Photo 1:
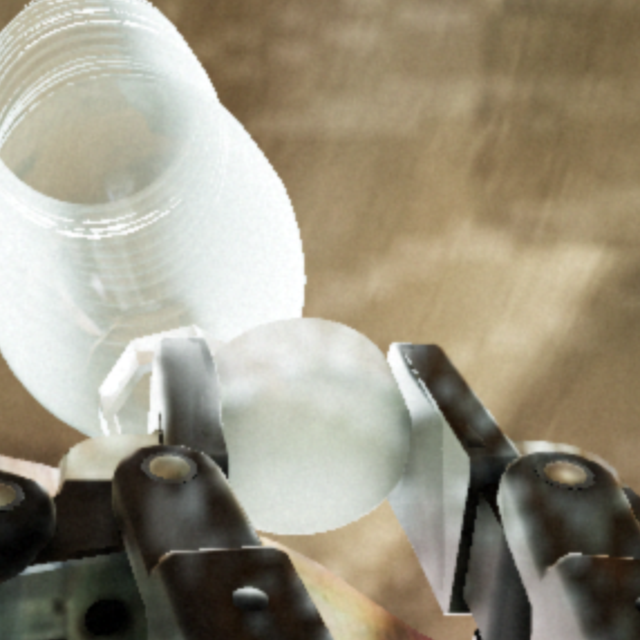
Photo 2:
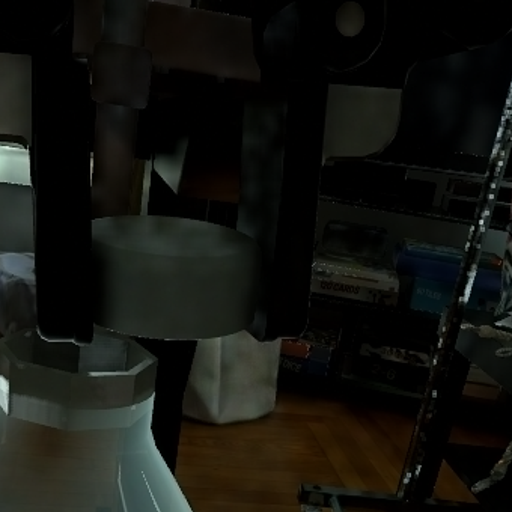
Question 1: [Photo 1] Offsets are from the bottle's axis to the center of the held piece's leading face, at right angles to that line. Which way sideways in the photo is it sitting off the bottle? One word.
right
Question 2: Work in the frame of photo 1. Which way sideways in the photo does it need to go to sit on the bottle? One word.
left
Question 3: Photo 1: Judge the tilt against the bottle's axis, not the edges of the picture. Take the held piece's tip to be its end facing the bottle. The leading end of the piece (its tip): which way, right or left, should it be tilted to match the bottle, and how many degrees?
Left, 5°
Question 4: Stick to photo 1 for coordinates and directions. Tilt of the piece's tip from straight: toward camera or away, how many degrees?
Toward, 3°
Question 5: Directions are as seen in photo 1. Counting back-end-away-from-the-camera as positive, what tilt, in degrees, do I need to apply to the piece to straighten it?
-3 degrees
